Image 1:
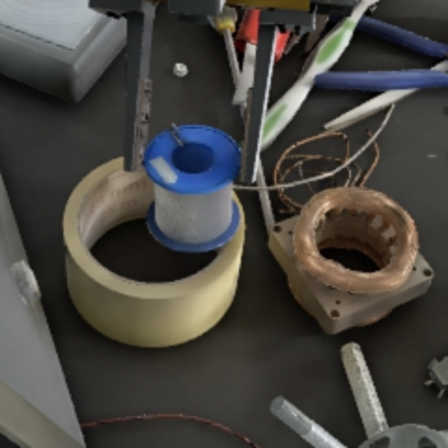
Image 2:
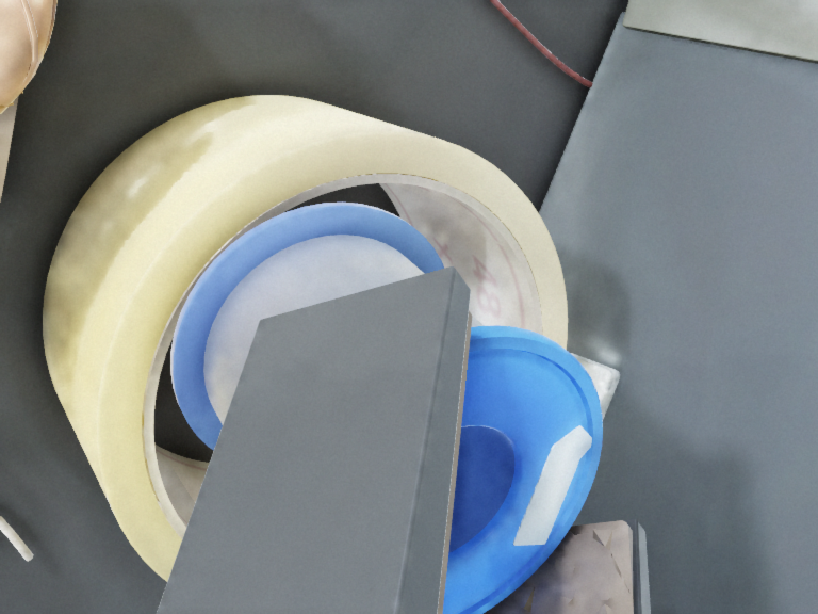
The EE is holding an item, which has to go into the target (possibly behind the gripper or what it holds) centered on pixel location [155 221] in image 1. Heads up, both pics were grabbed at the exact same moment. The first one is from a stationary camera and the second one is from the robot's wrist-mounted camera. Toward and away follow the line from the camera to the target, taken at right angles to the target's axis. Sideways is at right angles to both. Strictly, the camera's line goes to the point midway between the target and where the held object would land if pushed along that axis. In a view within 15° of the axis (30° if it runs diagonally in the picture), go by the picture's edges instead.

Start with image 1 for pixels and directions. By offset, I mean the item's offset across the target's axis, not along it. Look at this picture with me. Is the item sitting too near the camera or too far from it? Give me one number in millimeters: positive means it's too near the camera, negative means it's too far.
+2 mm

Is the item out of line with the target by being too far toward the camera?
Yes

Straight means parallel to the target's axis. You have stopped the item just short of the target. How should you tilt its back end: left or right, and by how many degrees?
Right, 4.0°

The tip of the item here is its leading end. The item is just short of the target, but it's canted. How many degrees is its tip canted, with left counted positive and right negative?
-4.0°

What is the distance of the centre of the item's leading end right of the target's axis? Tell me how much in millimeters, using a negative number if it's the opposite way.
20

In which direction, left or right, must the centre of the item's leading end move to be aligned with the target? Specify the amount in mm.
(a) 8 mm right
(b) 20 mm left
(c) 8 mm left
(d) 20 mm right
b

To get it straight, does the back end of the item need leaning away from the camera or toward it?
Toward the camera

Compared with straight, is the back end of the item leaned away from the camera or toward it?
Away from the camera
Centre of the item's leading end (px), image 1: (193, 218)
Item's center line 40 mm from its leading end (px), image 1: (193, 163)
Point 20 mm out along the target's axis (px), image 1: (156, 198)
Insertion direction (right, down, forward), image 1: [-0.10, 0.65, 0.76]
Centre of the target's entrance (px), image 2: (365, 393)
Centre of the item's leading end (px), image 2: (318, 341)
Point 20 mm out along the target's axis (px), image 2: (419, 440)
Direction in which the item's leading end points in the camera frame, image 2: [-0.46, -0.44, 0.77]
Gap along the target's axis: 8 mm
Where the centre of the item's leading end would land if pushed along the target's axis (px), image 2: (300, 325)
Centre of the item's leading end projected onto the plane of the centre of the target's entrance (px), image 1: (192, 226)

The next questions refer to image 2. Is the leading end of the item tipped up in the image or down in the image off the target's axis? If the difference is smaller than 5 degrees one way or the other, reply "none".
Up
